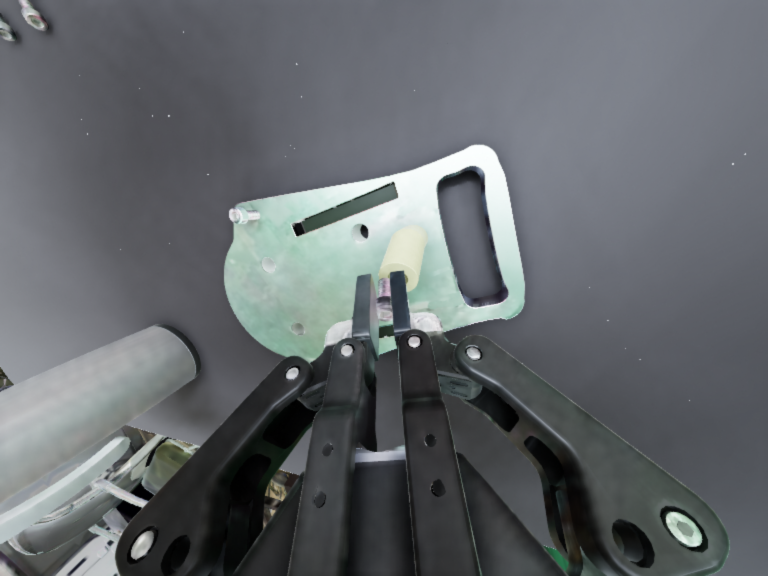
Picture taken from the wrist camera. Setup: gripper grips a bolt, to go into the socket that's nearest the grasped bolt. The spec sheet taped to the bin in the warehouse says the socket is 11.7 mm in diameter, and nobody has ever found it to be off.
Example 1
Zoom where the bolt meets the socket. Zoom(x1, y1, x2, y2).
zoom(340, 240, 440, 340)
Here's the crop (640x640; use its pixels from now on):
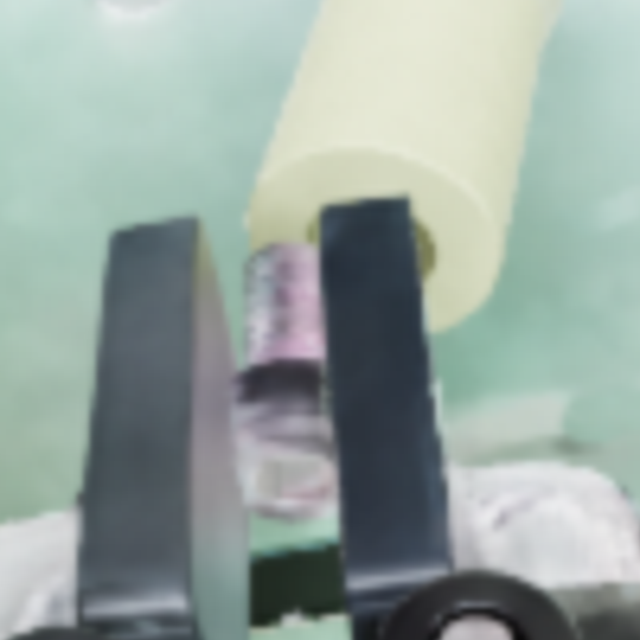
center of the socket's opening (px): (370, 248)
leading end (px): (288, 273)
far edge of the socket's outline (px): (356, 292)
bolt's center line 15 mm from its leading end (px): (292, 398)
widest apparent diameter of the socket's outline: 133 px
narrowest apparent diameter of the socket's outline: 95 px
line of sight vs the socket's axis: 44°
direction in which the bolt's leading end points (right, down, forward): [-0.02, -0.70, 0.71]
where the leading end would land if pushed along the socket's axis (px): (293, 257)
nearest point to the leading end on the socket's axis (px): (366, 264)
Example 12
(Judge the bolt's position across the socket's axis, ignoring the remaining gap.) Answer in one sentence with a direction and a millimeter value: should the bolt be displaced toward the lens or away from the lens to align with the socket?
It should be displaced 4.0 mm toward the lens.
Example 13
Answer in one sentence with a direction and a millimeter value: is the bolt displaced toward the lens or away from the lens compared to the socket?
It is displaced 4.0 mm away from the lens.
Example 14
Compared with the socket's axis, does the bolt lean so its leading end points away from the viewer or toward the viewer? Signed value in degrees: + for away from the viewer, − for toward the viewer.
+4
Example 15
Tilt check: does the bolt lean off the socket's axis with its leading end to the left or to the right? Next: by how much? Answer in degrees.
14° left
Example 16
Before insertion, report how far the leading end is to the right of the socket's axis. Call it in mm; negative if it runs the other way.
-6.4
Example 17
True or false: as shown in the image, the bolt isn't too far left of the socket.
False
